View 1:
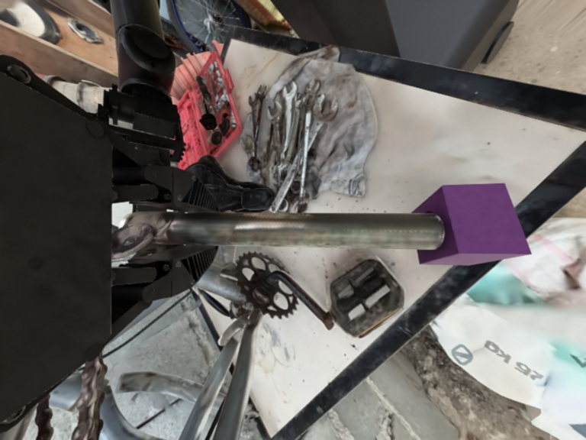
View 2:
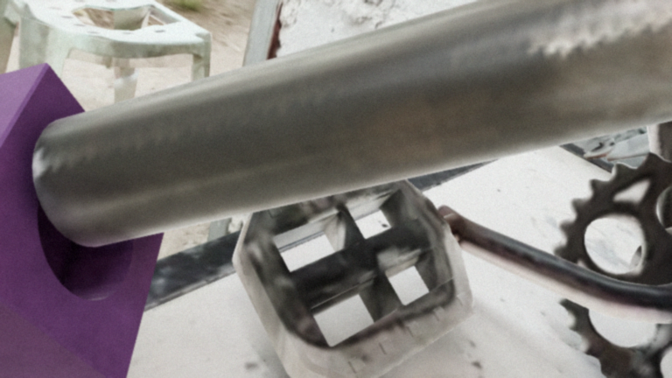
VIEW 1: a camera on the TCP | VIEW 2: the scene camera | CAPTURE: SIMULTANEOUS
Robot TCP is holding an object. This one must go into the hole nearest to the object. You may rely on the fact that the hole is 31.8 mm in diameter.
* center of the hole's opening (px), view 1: [429, 230]
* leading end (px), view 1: [432, 231]
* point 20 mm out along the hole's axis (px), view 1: [402, 230]
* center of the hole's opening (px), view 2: [91, 227]
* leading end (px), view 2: [82, 182]
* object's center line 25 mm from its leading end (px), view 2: [188, 156]
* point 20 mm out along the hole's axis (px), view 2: [173, 212]
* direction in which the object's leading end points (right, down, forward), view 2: [-0.95, 0.21, 0.22]
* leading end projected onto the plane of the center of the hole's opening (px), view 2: [69, 185]
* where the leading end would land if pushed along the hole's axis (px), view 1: [436, 231]
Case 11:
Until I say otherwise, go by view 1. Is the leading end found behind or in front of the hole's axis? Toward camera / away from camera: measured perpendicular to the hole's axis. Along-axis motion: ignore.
in front
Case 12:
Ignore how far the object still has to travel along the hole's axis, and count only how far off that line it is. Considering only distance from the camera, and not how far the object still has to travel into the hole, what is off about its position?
It is too close to the camera
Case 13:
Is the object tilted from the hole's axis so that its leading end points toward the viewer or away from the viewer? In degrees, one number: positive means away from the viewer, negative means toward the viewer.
3
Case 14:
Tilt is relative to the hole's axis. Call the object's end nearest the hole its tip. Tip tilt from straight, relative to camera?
3° away from the camera.
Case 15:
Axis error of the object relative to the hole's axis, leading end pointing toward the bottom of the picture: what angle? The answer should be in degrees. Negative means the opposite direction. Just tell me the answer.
1
